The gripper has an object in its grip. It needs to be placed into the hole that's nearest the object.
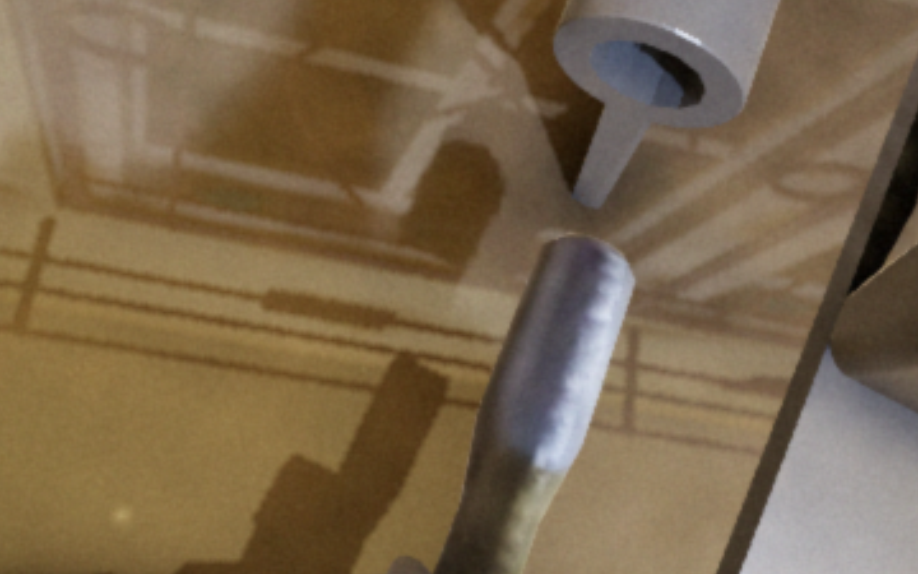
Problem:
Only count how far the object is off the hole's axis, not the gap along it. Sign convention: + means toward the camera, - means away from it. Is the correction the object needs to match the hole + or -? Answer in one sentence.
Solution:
The correction is +.
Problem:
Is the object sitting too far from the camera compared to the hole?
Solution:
Yes
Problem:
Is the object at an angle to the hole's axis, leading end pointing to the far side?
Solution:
yes
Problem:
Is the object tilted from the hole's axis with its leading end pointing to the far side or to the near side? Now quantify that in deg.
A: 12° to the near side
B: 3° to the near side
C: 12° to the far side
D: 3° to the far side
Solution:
C
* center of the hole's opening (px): (646, 75)
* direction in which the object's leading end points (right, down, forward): [0.28, -0.79, 0.55]
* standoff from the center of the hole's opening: 33 mm
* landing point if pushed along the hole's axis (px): (652, 86)
